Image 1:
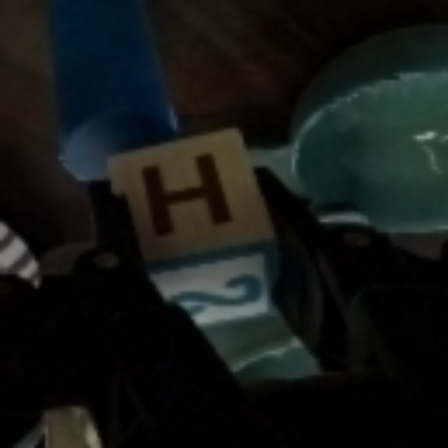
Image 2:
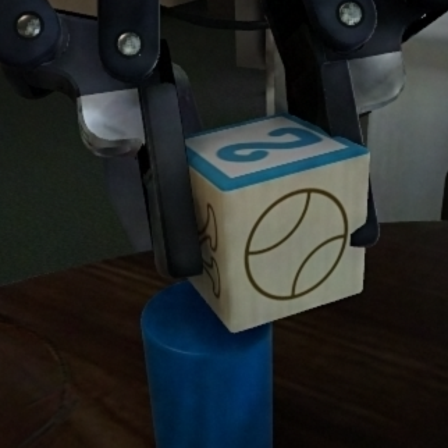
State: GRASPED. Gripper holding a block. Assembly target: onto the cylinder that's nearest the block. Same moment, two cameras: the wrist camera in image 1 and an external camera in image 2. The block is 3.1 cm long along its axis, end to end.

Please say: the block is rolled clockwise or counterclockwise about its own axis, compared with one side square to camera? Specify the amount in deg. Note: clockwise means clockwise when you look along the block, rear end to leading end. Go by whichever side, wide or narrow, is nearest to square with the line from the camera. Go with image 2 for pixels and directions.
29 degrees counterclockwise
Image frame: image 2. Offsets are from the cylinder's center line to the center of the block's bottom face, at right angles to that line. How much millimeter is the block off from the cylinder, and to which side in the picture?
12.9 mm to the right
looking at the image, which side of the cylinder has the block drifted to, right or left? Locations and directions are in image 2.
right
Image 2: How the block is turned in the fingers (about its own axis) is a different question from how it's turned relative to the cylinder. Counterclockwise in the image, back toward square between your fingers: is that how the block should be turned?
No
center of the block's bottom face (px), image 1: (178, 178)
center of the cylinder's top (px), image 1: (120, 150)
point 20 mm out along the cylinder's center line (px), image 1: (133, 218)
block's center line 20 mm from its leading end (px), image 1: (196, 250)
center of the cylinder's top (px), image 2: (205, 312)
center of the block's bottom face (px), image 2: (263, 278)
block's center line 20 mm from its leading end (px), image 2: (261, 194)
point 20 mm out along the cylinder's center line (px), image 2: (199, 235)
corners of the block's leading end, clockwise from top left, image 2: (172, 264), (287, 232), (366, 293), (231, 337)
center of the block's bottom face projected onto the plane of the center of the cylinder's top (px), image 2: (263, 309)
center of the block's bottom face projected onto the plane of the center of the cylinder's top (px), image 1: (171, 152)
